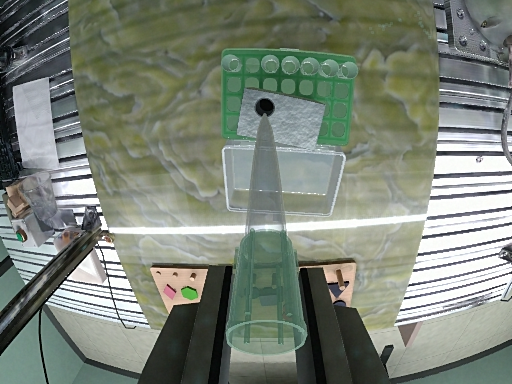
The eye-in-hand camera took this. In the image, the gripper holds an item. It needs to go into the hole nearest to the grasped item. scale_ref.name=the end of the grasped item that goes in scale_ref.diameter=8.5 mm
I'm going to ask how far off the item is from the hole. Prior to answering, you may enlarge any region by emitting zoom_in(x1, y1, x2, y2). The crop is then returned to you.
zoom_in(210, 90, 310, 190)
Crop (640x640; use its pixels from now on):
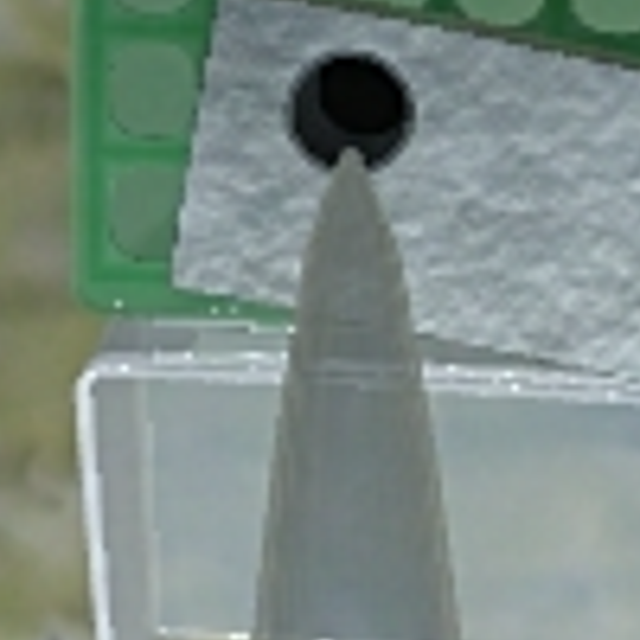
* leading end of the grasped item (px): (350, 157)
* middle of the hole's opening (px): (349, 113)
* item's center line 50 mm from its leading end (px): (352, 318)
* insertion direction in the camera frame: [0.09, -0.39, 0.92]
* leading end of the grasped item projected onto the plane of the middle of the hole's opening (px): (355, 148)
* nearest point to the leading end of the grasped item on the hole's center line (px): (344, 121)
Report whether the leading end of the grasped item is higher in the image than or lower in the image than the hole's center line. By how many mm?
lower, 3.9 mm
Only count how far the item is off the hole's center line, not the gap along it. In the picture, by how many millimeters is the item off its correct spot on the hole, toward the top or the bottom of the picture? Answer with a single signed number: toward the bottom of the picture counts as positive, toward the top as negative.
+3.9 mm
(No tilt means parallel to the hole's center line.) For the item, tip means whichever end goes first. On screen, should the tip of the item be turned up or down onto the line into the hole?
down
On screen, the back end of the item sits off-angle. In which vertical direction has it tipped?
Down
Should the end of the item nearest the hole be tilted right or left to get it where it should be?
right
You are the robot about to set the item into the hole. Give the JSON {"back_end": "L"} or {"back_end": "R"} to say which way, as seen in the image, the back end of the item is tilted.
{"back_end": "R"}
